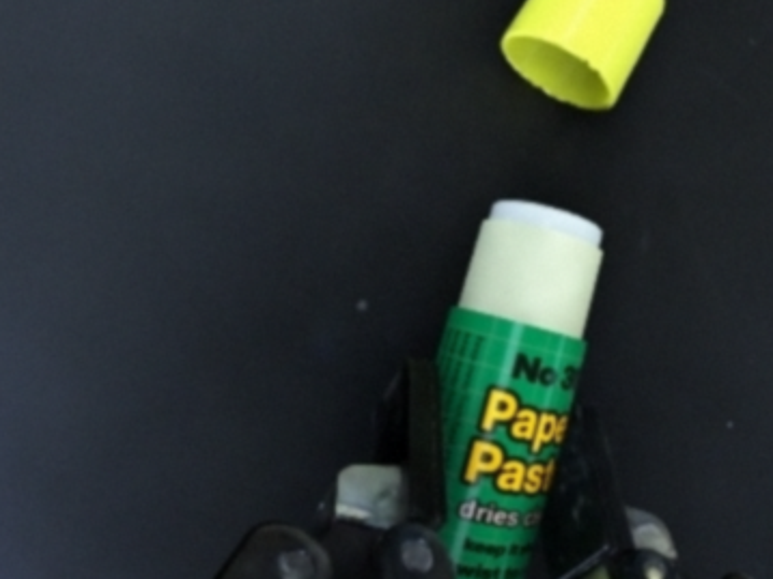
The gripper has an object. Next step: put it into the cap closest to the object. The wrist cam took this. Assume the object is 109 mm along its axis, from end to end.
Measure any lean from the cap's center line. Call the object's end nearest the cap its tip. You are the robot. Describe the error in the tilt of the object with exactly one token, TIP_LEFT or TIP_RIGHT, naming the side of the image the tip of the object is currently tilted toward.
TIP_LEFT
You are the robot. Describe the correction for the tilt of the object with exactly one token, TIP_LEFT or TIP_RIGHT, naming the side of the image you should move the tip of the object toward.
TIP_RIGHT
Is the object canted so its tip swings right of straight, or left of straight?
Left
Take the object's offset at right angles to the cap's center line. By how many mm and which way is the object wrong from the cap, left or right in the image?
14.4 mm right
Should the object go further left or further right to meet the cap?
left
